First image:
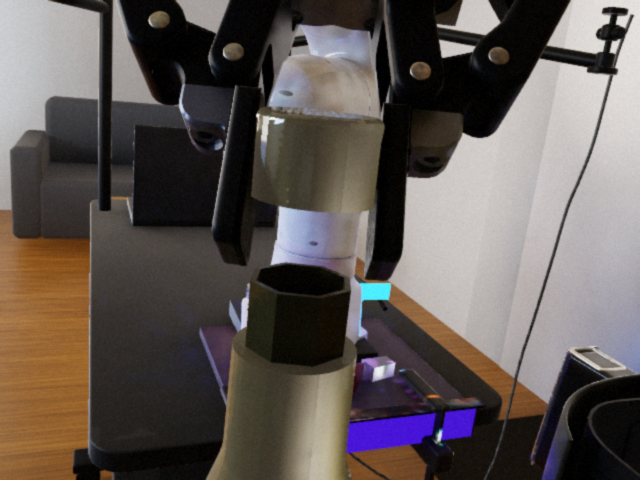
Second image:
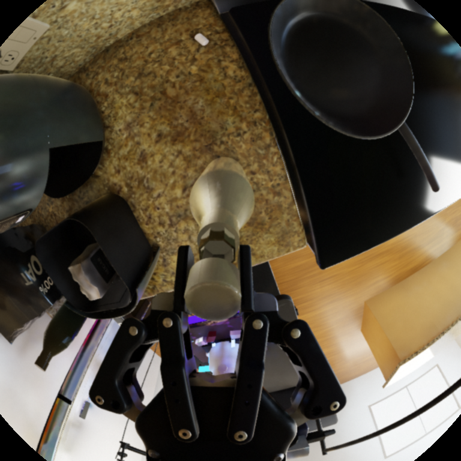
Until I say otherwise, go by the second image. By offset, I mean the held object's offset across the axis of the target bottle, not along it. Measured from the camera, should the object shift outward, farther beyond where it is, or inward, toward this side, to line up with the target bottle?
Inward
